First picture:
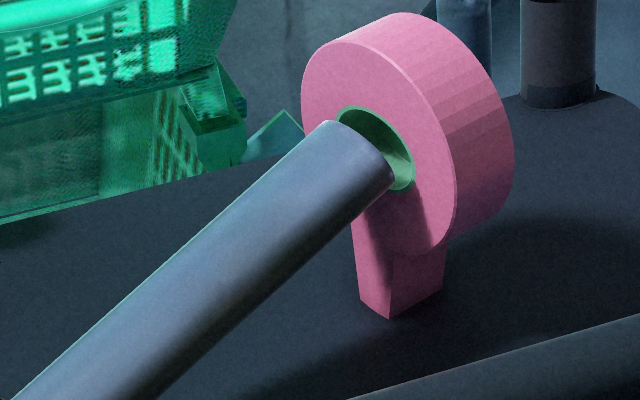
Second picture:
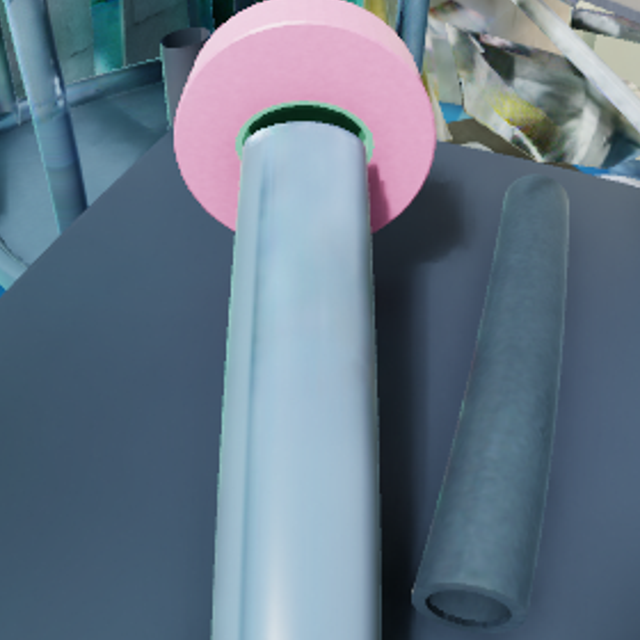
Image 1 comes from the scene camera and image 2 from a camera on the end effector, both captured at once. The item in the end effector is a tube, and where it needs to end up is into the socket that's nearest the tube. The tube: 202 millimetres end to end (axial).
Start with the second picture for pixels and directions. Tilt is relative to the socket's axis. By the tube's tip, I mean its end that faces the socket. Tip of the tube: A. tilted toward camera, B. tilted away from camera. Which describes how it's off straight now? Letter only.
A
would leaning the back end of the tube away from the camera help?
no
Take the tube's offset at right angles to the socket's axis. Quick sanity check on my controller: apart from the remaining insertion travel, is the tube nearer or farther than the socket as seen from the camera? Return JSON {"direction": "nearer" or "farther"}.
{"direction": "nearer"}
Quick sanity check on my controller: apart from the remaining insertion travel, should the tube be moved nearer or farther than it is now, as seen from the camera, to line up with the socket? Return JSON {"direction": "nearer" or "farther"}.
{"direction": "farther"}
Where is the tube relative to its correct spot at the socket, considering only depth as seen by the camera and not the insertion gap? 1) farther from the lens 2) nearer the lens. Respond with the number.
2
